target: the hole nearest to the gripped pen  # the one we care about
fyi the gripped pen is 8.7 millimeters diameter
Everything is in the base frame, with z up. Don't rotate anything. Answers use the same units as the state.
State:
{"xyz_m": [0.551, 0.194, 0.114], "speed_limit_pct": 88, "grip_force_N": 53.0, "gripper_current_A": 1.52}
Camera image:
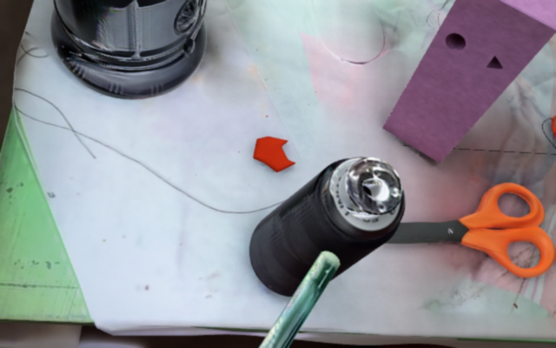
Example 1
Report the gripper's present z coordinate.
0.114

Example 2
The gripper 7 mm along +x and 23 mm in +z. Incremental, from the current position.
[0.007, 0.000, 0.023]
